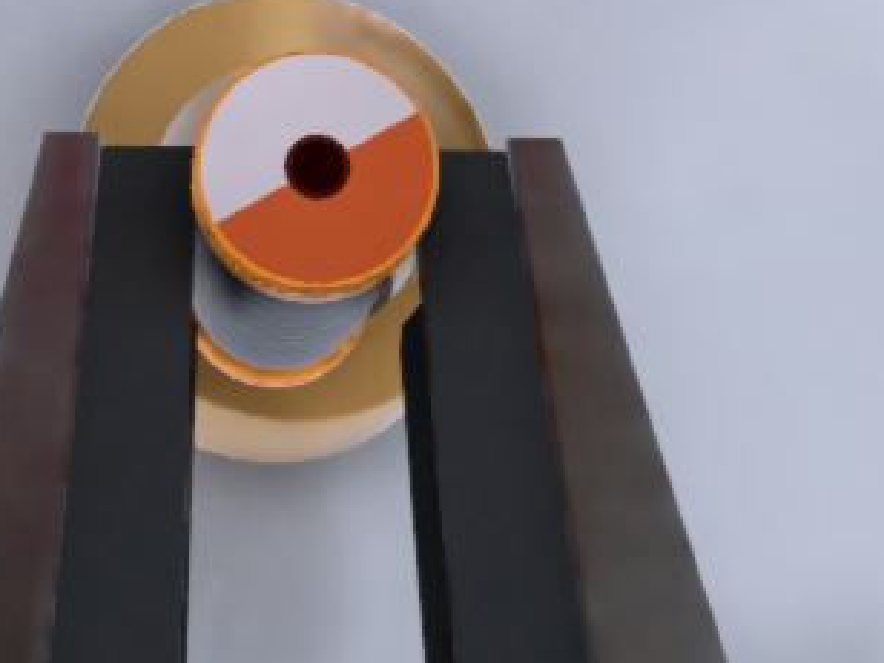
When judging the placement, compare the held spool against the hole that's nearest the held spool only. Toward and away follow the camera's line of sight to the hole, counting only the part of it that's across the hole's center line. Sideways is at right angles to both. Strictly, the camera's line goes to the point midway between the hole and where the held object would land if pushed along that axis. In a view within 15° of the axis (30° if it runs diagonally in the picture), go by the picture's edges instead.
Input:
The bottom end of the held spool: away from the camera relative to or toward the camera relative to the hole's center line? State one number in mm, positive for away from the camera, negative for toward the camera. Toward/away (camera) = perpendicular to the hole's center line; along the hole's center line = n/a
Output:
-12.4

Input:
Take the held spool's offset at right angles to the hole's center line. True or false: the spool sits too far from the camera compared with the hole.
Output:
False

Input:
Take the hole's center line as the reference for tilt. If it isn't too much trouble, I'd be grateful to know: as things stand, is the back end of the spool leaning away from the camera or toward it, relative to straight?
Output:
Toward

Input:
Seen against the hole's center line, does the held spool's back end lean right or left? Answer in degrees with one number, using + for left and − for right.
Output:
1
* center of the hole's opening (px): [289, 198]
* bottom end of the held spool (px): [275, 293]
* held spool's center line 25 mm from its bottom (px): [290, 247]
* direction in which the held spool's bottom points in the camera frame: [-0.10, 0.28, 0.96]
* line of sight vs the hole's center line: 18°
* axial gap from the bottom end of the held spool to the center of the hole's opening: 10.2 mm
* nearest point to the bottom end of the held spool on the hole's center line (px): [301, 168]
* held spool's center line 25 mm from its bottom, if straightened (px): [307, 219]
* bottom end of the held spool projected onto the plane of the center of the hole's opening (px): [263, 319]
